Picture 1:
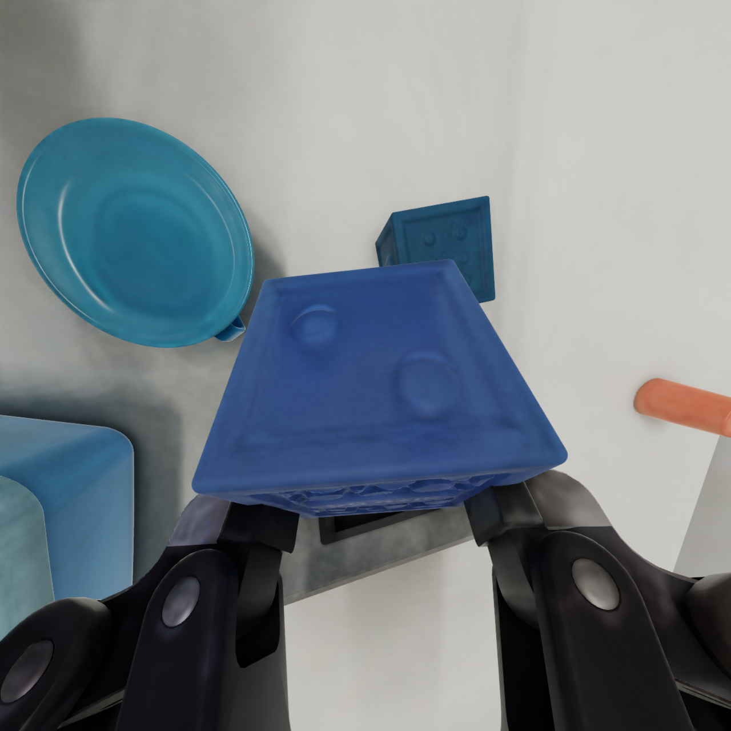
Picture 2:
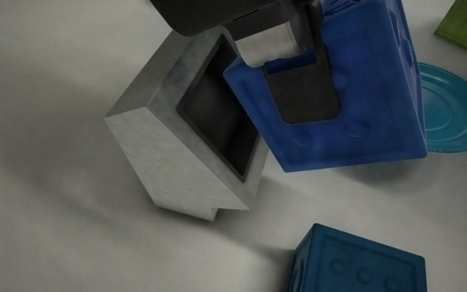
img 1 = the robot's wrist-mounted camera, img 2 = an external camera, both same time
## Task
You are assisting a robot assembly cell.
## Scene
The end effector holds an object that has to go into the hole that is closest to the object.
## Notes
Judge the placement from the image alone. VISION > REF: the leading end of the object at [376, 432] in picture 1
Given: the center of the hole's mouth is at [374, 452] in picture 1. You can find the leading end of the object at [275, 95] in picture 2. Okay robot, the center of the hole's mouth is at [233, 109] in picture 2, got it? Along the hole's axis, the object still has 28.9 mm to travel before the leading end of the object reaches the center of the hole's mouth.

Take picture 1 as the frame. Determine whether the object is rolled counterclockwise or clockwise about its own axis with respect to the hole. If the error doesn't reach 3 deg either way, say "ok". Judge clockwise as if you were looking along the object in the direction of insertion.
Clockwise
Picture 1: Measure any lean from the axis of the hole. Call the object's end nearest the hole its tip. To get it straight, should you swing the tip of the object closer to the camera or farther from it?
closer
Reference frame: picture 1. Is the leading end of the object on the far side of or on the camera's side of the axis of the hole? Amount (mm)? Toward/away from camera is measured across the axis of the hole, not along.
Camera's side, 4.5 mm
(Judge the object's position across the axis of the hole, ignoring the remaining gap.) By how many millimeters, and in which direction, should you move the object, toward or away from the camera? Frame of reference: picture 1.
4.5 mm away from the camera
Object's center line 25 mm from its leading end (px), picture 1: [372, 401]
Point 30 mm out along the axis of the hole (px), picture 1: [368, 421]
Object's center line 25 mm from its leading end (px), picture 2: [327, 78]
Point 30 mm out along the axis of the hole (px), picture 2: [282, 99]
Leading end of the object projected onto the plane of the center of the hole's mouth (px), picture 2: [227, 105]
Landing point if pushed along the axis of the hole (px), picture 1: [380, 460]
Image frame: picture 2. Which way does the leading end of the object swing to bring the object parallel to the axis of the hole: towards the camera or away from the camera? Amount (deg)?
Towards, 3.5 deg
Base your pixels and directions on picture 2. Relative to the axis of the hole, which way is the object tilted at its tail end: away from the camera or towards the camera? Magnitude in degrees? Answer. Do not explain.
Towards, 3.5 deg
